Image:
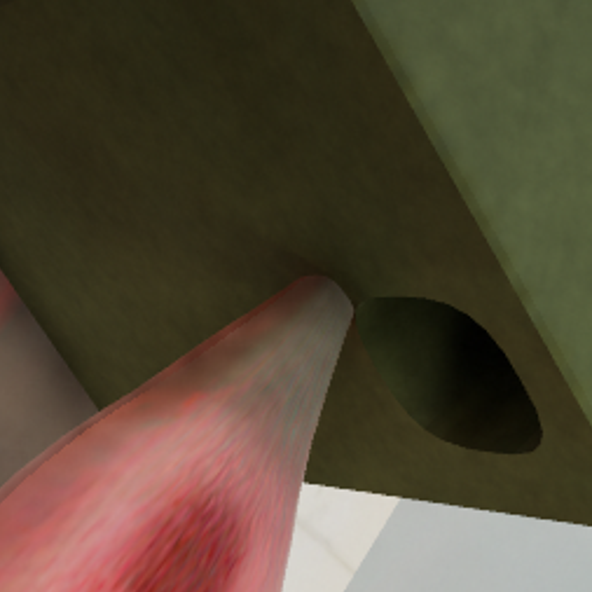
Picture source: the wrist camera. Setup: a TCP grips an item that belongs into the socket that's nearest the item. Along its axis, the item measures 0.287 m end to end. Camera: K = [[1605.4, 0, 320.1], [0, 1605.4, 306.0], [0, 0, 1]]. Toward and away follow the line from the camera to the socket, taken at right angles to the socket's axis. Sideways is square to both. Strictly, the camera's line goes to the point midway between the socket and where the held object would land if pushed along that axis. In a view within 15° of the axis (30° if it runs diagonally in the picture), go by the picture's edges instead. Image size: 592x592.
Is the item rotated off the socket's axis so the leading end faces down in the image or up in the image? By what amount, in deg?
8 degrees up
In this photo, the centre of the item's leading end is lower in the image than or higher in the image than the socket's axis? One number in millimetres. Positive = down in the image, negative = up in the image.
-9.5
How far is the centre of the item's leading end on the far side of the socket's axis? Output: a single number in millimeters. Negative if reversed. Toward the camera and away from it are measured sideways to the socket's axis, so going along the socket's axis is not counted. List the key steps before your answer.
Leading end at (324, 296), socket at (445, 376)
Gap along the axis ≈ 0.5 mm
Pushed straight in, it lands at (329, 292)
Its miss has a component of 26.2 px away from the camera
Scale that way ≈ 7.08 px/mm
Offset = 26.2 / 7.08 = 3.7 mm
So: 3.7
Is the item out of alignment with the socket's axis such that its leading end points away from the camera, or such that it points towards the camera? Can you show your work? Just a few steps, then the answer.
If it were straight, the item would be seen about 62° from end-on
It's seen about 56° from end-on
Its rear end leans 62 - 56 = 6° towards the camera, so its leading end points away from the camera
So: Away
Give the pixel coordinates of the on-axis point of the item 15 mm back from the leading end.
(202, 452)
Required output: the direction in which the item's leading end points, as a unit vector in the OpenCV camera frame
[0.51, -0.66, 0.55]
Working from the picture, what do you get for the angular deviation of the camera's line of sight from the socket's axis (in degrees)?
61
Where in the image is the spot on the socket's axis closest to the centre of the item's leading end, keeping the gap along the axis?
(441, 380)
